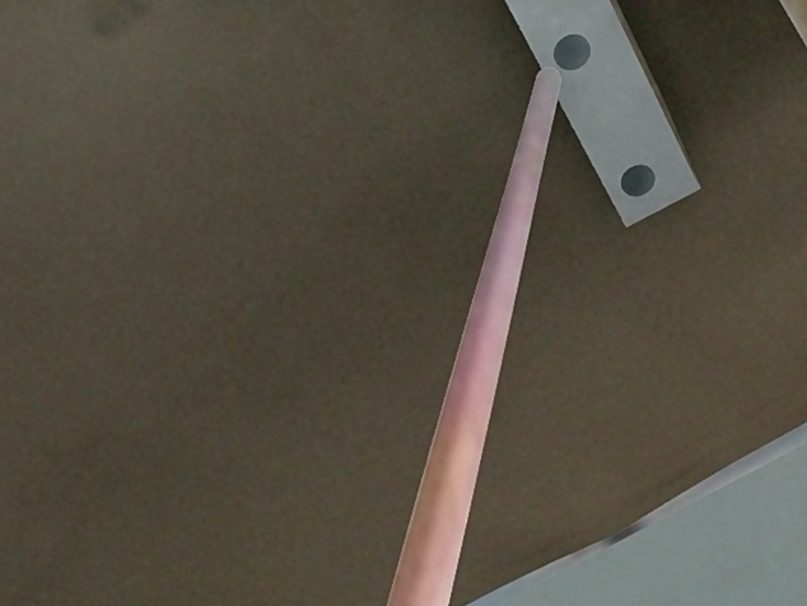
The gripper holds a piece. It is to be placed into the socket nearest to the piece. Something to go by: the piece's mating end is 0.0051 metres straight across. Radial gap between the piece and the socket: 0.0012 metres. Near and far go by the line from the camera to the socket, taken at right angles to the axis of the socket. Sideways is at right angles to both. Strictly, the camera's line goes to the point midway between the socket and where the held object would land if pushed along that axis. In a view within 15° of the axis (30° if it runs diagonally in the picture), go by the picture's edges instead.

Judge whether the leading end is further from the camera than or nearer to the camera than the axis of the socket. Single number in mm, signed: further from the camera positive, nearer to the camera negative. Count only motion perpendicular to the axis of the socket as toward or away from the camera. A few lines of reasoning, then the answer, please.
Leading end at (550, 75), socket at (572, 52)
Gap along the axis ≈ 19.8 mm
Pushed straight in, it lands at (536, 31)
Its miss has a component of 32.9 px nearer to the camera
Scale that way ≈ 4.75 px/mm
Offset = 32.9 / 4.75 = 6.9 mm
So: -6.9
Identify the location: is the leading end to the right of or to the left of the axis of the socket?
Left
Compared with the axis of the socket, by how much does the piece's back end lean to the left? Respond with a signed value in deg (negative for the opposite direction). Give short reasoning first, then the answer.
Leading end at (550, 75)
50 mm back along its center line: (515, 214)
If it were straight, that would be at (590, 209)
The difference has a component of 73.3 px to the left
At about 6.1 px/mm, that's 73.3 / 6.1 = 12.0 mm
Its back end leans asin(12.0 / 50) = 14° that way, so its leading end points to the right
So: 14
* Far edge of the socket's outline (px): (577, 69)
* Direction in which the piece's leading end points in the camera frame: [0.18, -0.71, 0.68]
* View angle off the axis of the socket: 26 degrees
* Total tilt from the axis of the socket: 14 degrees
